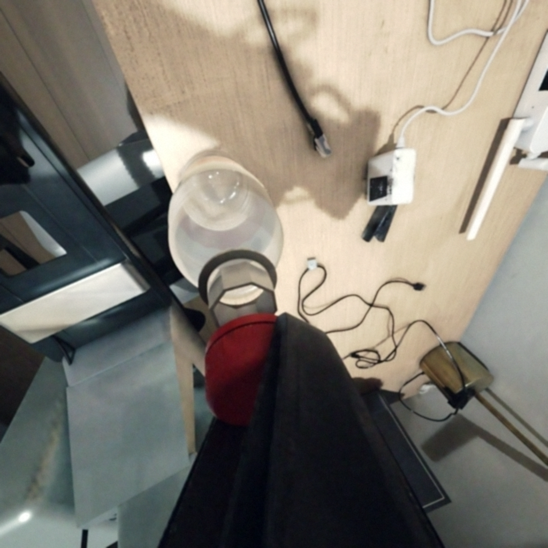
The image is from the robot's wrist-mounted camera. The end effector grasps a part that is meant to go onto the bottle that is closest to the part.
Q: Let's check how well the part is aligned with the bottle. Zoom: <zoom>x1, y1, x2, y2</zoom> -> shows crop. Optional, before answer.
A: <zoom>170, 250, 340, 420</zoom>
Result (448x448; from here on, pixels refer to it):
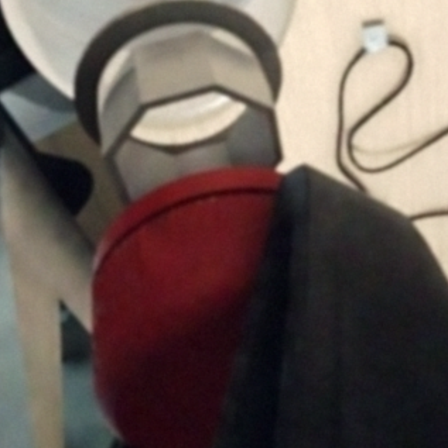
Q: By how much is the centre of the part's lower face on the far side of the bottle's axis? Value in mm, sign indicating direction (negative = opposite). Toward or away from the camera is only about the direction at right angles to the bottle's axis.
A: 3.9
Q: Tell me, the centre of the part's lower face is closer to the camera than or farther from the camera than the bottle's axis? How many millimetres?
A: Farther, 3.9 mm
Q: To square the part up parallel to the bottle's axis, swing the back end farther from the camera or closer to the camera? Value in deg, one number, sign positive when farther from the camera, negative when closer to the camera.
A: 2
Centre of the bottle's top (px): (199, 158)
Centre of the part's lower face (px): (222, 260)
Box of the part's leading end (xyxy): [93, 166, 341, 337]
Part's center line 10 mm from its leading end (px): (236, 332)
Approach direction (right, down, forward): [-0.26, -0.55, 0.79]
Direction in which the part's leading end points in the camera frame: [-0.22, -0.53, 0.82]
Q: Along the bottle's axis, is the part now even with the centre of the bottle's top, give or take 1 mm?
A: No
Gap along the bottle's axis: 14.6 mm
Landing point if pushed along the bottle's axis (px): (202, 178)
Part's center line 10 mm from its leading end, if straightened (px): (240, 333)
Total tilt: 3°
